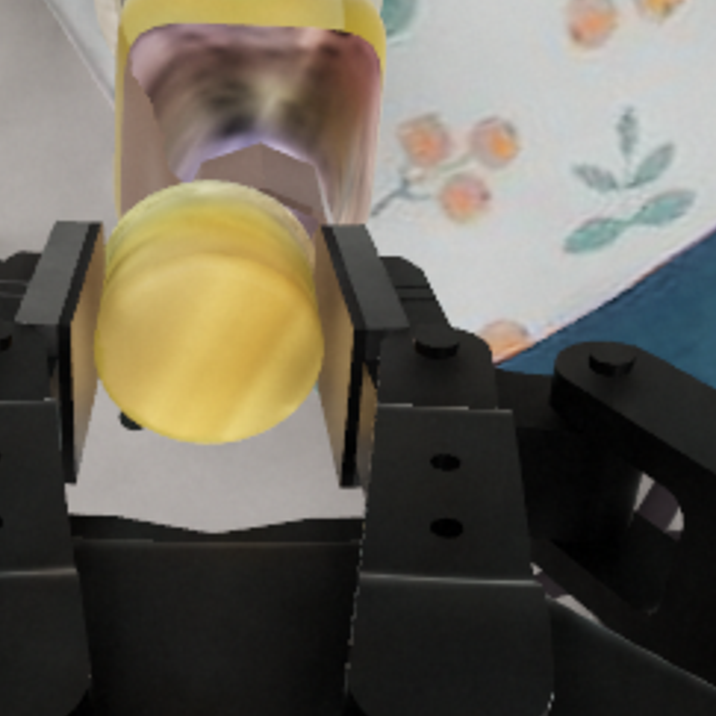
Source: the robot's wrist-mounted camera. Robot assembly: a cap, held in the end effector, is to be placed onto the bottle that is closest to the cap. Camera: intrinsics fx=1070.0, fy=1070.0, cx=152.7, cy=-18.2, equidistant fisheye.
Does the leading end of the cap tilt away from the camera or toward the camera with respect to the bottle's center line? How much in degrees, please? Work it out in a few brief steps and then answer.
If it were straight, the cap would be seen about 29° from end-on
It's seen about 30° from end-on
Its back end leans 30 - 29 = 1° away from the camera, so its leading end points toward the camera
Answer: Toward, 1°
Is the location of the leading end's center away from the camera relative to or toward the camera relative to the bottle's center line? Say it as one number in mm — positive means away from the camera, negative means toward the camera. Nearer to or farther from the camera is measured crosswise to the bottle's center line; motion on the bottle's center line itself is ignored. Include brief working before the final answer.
Leading end at [208, 277], bottle at [258, 265]
Gap along the axis ≈ 7.1 mm
Pushed straight on, it lands at [209, 255]
Its miss has a component of 11.7 px toward the camera
Scale that way ≈ 5.58 px/mm
Offset = 11.7 / 5.58 = 2.1 mm
Answer: -2.1
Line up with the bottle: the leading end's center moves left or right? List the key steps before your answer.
Leading end at [208, 277], bottle at [258, 265]
Gap along the axis ≈ 7.1 mm
Pushed straight on, it lands at [209, 255]
Its miss has a component of 49.1 px left
Scale that way ≈ 6.41 px/mm
Offset = 49.1 / 6.41 = 7.7 mm
Answer: Right
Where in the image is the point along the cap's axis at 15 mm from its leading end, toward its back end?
[209, 331]
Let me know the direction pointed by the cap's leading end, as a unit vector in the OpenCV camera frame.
[0.04, -0.25, 0.97]
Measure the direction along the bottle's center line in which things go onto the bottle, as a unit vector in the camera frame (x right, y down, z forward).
[0.05, -0.23, 0.97]
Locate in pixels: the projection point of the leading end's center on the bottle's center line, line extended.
[260, 287]
